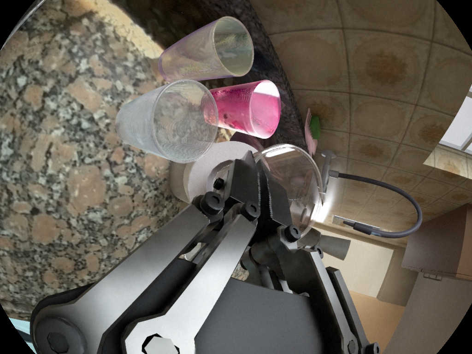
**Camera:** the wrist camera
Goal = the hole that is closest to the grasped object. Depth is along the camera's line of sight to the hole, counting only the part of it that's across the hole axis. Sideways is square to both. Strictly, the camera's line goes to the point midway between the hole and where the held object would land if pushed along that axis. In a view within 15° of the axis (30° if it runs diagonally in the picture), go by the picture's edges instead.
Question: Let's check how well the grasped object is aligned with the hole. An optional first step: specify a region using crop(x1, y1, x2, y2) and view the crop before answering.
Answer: crop(190, 110, 320, 240)
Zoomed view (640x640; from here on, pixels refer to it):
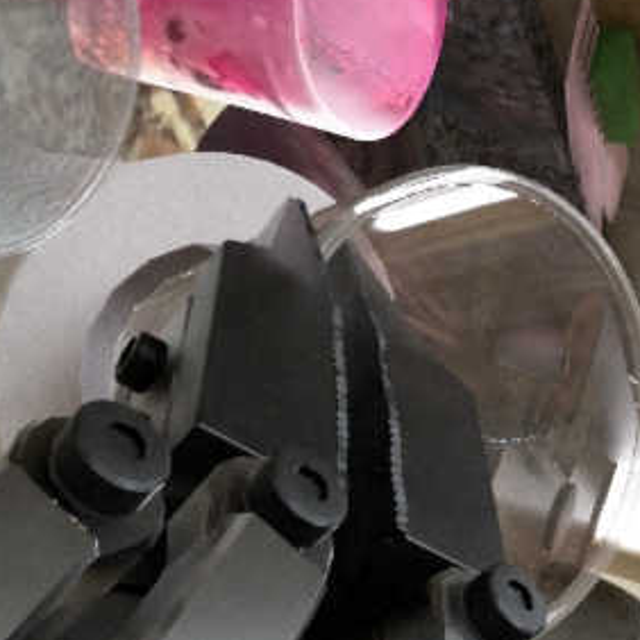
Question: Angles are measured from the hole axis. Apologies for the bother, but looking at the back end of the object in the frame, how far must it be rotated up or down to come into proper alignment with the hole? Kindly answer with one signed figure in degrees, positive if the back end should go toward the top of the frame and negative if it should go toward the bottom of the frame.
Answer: -7°
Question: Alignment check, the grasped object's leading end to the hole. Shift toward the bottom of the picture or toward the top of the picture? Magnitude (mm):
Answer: Up, 0.6 mm
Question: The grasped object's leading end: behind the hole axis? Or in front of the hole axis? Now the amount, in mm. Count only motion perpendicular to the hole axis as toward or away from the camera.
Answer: Behind, 0.4 mm
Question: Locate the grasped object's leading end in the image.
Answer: [218, 383]
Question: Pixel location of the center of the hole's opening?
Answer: [211, 376]
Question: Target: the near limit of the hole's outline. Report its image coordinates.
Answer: [95, 315]
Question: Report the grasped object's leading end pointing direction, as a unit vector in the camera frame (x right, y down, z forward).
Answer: [-0.38, 0.00, 0.93]
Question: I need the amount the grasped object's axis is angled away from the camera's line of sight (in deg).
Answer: 22°
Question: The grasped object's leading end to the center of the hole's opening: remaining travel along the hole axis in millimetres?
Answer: 4.4 mm
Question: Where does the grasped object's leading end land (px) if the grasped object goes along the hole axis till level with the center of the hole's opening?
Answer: [211, 379]
